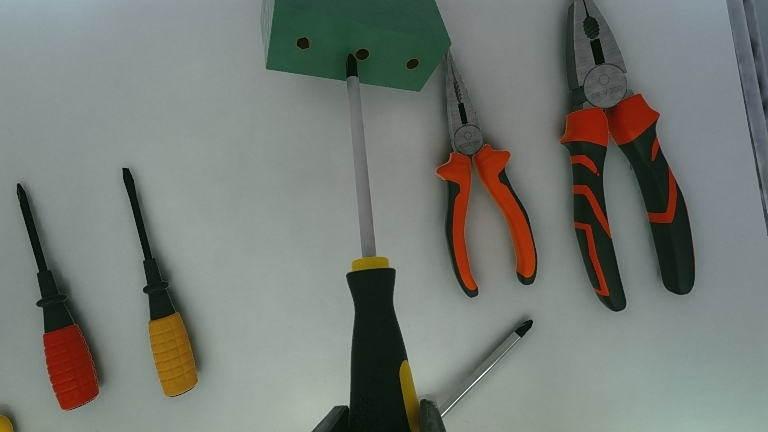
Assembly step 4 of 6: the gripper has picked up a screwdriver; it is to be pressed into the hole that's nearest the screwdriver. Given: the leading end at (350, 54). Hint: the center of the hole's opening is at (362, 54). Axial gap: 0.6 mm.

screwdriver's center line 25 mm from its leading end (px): (354, 98)
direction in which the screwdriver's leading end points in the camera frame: [-0.10, -0.97, 0.23]
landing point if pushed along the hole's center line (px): (349, 53)
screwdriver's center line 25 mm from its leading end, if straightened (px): (359, 93)
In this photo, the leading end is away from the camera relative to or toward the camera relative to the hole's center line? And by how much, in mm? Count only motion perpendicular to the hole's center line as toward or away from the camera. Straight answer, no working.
toward, 2 mm
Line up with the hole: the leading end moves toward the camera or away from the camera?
away
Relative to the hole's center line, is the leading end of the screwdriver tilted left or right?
right
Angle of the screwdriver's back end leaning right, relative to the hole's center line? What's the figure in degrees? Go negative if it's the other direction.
-7
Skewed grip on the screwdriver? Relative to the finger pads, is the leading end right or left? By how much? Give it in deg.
0 deg
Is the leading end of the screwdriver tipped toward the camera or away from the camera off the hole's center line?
toward
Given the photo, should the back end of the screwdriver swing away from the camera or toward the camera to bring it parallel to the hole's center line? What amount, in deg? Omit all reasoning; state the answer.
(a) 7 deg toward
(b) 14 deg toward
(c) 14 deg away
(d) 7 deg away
a
